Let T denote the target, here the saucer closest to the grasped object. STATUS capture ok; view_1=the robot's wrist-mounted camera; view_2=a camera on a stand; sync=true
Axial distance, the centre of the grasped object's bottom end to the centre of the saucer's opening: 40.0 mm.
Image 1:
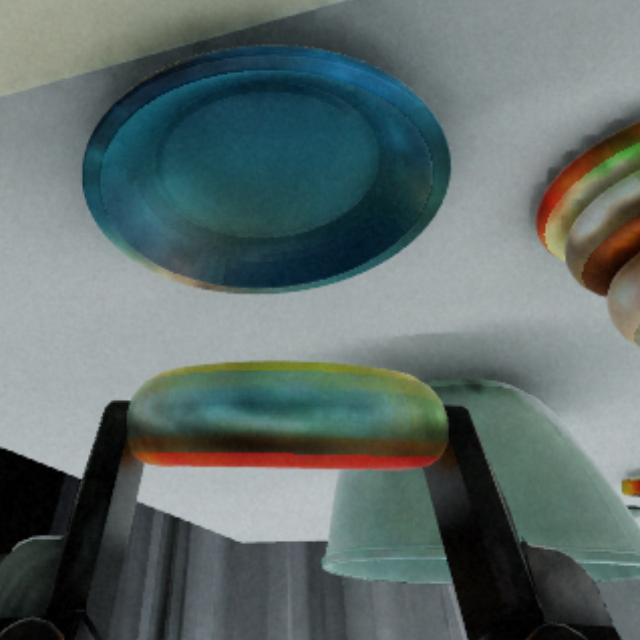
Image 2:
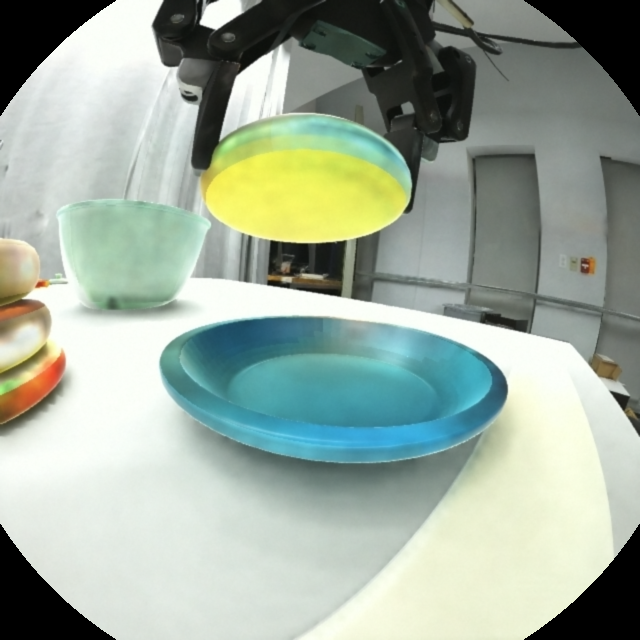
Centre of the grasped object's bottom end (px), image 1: [285, 378]
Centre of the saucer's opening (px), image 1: [264, 203]
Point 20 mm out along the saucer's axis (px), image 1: [263, 263]
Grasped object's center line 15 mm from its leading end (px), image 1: [285, 445]
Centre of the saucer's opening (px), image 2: [343, 345]
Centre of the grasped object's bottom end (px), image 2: [307, 215]
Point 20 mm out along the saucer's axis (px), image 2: [351, 276]
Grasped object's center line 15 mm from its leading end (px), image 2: [307, 180]
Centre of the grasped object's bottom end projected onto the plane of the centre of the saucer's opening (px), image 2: [297, 328]
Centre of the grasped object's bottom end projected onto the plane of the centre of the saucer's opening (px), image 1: [282, 251]
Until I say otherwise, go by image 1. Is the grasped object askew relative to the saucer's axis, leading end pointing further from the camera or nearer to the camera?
Nearer
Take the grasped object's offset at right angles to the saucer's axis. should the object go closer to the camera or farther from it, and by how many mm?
closer to the camera, 22 mm
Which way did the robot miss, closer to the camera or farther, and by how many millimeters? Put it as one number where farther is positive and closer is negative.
+22 mm
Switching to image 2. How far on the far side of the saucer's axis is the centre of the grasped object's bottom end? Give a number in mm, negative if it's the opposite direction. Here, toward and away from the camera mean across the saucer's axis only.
+17
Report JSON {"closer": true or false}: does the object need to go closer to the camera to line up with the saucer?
{"closer": true}
